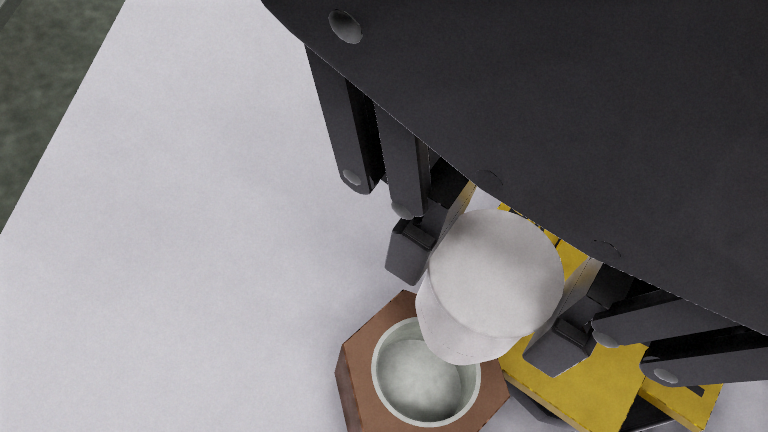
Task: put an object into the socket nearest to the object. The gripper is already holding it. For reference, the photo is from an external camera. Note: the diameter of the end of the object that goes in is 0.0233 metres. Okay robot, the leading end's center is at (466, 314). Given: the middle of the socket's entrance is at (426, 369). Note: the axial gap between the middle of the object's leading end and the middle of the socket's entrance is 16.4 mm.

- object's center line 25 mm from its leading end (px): (495, 271)
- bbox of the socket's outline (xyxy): [376, 320, 476, 422]
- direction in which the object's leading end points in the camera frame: [-0.11, 0.45, 0.89]
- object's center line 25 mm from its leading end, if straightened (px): (498, 270)
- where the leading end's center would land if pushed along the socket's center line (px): (450, 336)
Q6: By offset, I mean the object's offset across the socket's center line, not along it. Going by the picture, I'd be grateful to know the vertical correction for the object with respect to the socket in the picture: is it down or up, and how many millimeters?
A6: Down, 8 mm
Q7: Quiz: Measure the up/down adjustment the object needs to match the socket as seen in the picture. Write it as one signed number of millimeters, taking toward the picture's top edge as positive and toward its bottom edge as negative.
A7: -8 mm
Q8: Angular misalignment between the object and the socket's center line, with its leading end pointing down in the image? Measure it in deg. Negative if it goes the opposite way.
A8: -1
